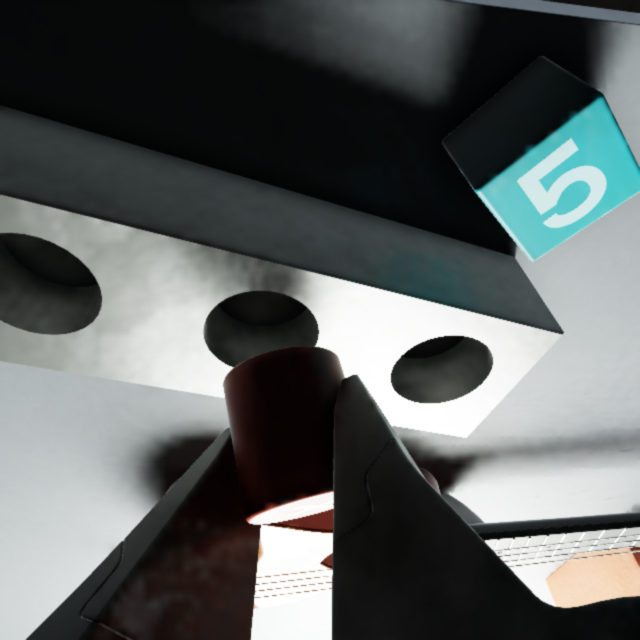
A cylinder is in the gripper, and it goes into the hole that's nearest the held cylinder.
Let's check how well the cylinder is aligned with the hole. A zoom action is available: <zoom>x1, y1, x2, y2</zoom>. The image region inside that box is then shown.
<zoom>110, 190, 460, 540</zoom>
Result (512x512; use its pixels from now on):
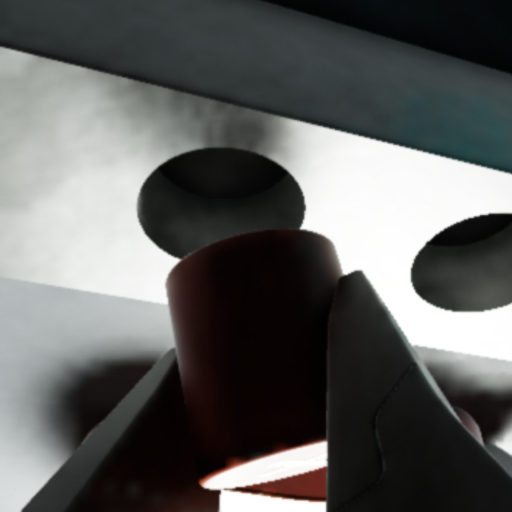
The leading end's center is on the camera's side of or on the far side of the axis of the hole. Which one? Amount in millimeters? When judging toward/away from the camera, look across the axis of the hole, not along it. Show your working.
Leading end at [251, 266], hole at [222, 212]
Gap along the axis ≈ 11.2 mm
Pushed straight in, it lands at [251, 219]
Its miss has a component of 6.9 px away from the camera
Scale that way ≈ 4.03 px/mm
Offset = 6.9 / 4.03 = 1.7 mm
Answer: far side, 1.7 mm
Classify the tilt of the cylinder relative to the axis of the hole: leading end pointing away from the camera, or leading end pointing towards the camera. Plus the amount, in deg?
towards, 19°
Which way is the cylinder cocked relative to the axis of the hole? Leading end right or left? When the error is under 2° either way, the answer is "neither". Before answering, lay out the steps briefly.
Leading end at [251, 266]
30 mm back along its center line: [292, 449]
If it were straight, that would be at [252, 431]
The difference has a component of 43.2 px right
At about 7.05 px/mm, that's 43.2 / 7.05 = 6.1 mm
Its tail end leans asin(6.1 / 30) = 12° that way, so its leading end points left
Answer: left
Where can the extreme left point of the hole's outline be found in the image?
[136, 211]
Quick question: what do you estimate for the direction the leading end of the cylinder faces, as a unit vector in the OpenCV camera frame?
[-0.24, -0.85, 0.46]
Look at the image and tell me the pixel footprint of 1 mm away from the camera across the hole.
4.1
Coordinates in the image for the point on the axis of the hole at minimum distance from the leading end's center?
[220, 258]
